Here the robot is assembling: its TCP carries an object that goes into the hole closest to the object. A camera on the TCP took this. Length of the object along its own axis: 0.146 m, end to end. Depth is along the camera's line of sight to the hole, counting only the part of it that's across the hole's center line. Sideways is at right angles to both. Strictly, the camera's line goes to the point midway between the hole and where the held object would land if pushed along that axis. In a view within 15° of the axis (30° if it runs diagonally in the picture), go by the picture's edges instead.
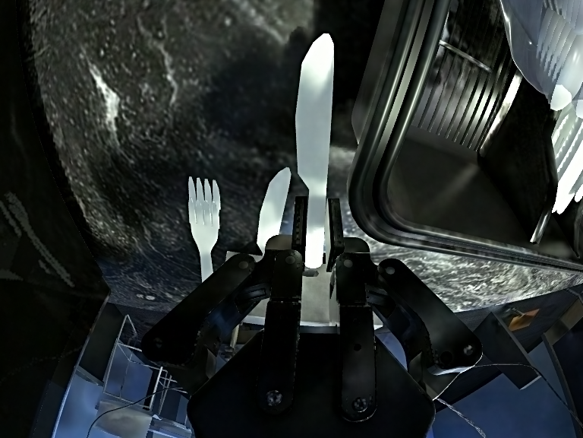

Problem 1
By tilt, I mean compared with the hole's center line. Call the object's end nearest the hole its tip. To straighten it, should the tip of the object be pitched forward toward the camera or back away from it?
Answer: The tip should be pitched back away from the camera.
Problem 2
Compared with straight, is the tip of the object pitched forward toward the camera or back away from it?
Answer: The tip is pitched forward toward the camera.
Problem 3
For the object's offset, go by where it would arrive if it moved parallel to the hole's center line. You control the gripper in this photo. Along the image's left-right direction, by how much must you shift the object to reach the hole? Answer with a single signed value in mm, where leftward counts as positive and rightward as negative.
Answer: +1.5 mm
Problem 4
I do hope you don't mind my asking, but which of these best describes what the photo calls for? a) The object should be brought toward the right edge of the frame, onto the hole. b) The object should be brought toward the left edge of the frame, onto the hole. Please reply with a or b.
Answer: b
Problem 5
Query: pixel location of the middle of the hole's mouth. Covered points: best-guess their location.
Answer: (307, 273)
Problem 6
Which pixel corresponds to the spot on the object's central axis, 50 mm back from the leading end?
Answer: (314, 215)
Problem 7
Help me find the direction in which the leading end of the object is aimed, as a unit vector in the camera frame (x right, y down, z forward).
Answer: [0.04, 0.73, 0.68]
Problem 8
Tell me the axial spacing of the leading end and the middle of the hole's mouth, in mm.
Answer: 10.7 mm
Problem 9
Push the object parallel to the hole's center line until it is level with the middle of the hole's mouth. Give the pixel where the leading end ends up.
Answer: (310, 273)
